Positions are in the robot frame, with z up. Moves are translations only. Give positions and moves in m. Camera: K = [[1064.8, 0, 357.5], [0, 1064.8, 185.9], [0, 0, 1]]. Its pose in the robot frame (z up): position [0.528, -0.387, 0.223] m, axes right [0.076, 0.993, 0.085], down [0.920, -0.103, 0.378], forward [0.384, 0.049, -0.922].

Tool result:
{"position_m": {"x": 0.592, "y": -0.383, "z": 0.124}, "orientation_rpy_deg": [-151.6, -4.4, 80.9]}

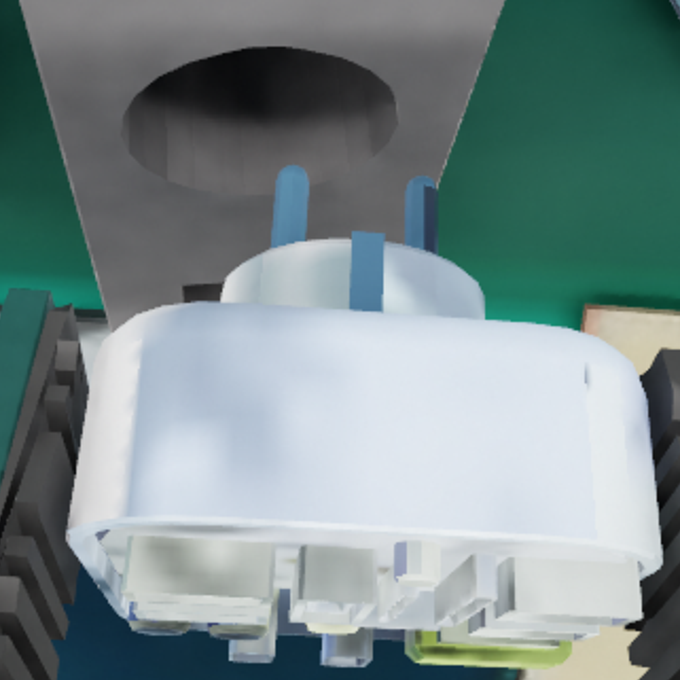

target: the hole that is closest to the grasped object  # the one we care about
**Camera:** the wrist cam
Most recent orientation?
[-151.6, -4.4, 80.9]

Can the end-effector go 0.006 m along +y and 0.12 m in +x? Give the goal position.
{"x": 0.712, "y": -0.377, "z": 0.124}
